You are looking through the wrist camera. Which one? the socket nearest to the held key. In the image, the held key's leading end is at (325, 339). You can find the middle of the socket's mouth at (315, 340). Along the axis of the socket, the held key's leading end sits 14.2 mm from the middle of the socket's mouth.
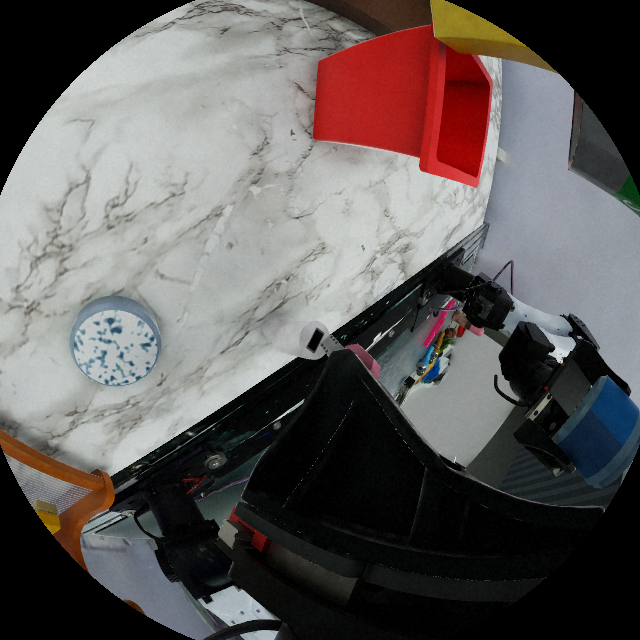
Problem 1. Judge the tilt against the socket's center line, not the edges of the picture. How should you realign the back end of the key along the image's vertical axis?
Tilt it up
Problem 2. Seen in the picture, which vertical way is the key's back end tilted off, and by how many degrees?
Down, 23°
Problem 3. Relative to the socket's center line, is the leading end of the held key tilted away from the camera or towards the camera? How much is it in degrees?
away, 14 deg
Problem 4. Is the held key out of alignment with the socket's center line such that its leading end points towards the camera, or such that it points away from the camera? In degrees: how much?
away, 14 deg
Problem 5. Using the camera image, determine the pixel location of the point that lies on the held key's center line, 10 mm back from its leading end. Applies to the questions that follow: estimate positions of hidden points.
(331, 346)
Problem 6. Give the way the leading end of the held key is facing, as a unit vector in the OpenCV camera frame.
[-0.33, -0.35, 0.88]
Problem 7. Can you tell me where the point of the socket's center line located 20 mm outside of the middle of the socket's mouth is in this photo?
(334, 342)
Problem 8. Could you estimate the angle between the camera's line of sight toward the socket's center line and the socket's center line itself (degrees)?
36 deg
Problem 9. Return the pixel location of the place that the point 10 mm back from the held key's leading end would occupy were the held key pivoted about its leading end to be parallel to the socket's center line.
(335, 339)
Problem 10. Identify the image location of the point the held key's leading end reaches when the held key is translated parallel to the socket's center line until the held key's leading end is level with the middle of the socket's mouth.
(312, 338)
